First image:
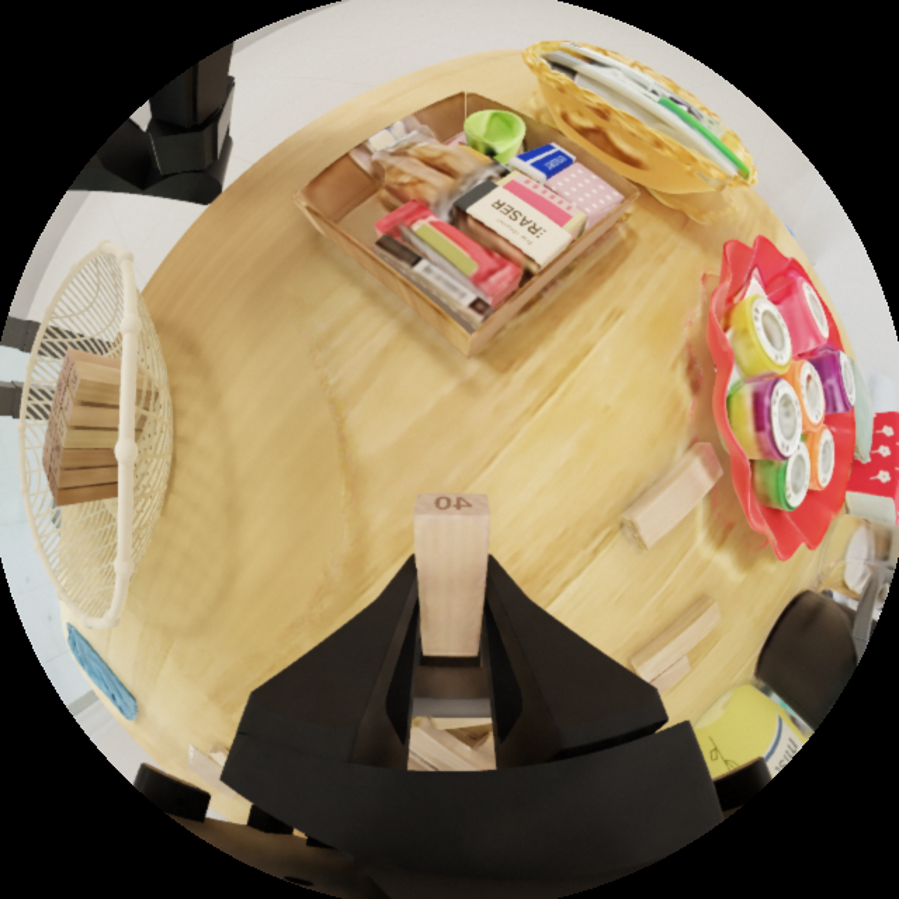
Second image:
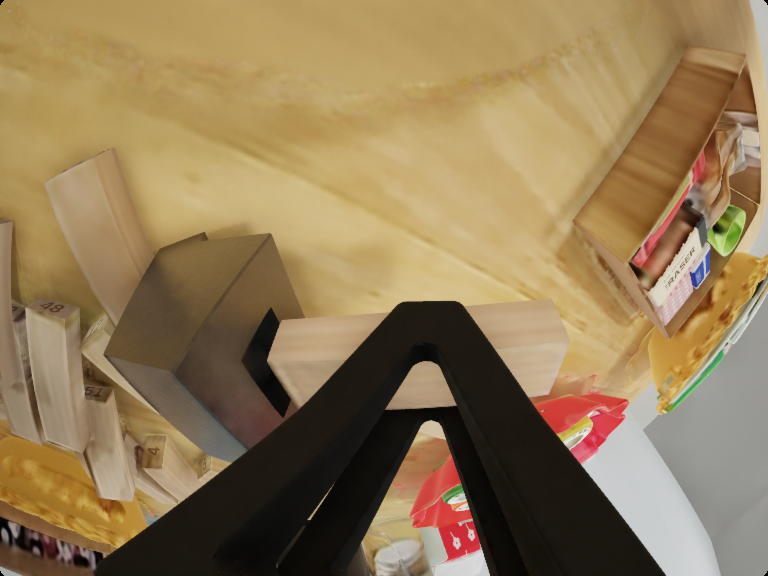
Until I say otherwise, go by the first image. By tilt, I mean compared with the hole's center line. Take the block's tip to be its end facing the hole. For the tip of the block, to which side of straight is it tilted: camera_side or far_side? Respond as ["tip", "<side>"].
["tip", "camera_side"]
